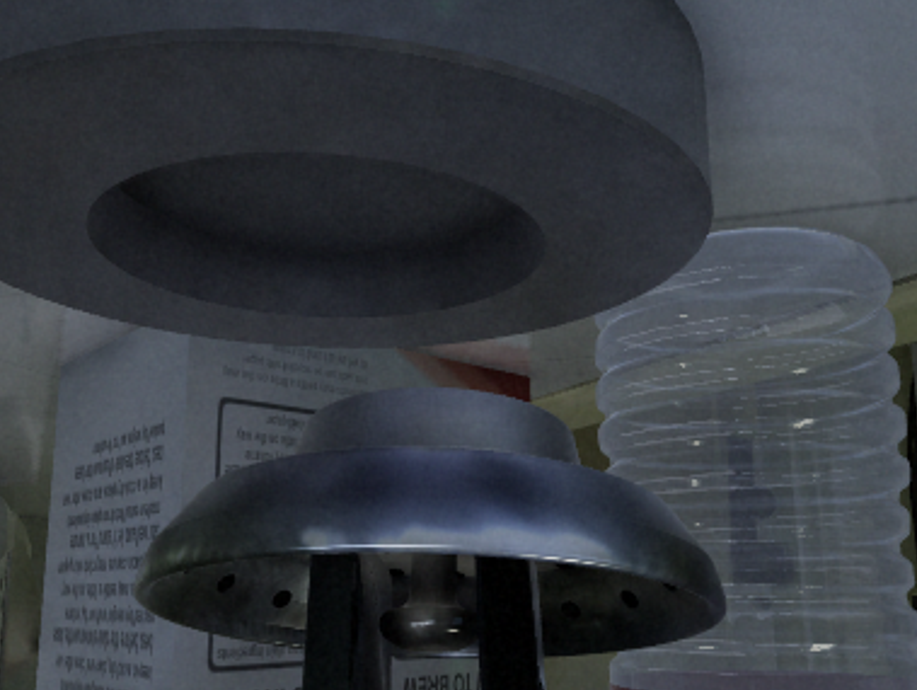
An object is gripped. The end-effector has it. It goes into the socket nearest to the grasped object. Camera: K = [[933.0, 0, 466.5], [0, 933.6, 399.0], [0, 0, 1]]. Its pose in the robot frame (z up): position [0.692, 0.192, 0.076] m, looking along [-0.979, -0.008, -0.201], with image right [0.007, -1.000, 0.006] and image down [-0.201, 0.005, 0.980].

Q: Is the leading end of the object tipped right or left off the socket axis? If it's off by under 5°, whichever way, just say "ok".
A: ok
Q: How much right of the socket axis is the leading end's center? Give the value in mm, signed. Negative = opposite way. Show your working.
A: Leading end at [438, 439], socket at [324, 254]
Gap along the axis ≈ 32.3 mm
Pushed straight in, it lands at [438, 234]
Its miss has a component of 114.4 px right
Scale that way ≈ 6.26 px/mm
Offset = 114.4 / 6.26 = 18.3 mm
=> 18.3
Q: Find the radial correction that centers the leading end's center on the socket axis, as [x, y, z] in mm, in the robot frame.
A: [-8.2, 19.1, 0.0]
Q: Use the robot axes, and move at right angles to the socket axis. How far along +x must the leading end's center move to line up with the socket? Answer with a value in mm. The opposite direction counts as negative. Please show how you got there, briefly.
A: Move right ≈ -18.3 mm, along [-0.09, -1.00, 0.00]
Move farther from the camera ≈ 9.9 mm, along [-1.00, 0.09, 0.00]
x: -18.3 × -0.09 + 9.9 × -1.0 = -8.3 mm
=> -8.3
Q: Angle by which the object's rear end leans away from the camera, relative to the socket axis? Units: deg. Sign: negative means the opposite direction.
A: -11
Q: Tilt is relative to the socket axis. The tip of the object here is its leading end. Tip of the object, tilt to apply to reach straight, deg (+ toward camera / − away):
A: 11°
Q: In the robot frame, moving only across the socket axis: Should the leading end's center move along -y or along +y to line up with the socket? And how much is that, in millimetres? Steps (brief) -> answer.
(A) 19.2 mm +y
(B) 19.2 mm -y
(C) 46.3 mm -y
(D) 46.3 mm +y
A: Move right ≈ -18.3 mm, along [-0.09, -1.00, 0.00]
Move farther from the camera ≈ 9.9 mm, along [-1.00, 0.09, 0.00]
y: -18.3 × -1.0 + 9.9 × 0.09 = 19.2 mm
=> A
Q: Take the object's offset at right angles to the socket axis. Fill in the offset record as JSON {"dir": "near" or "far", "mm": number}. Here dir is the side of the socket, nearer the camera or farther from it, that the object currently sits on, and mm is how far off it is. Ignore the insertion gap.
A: {"dir": "near", "mm": 9.9}
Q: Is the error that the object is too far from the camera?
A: No
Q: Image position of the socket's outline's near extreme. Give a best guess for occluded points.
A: [308, 152]
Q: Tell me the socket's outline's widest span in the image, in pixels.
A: 460
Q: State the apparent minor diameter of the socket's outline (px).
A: 163
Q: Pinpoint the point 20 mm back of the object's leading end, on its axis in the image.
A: [433, 572]
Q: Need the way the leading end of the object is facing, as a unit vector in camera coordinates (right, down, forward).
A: [0.02, -0.92, 0.39]
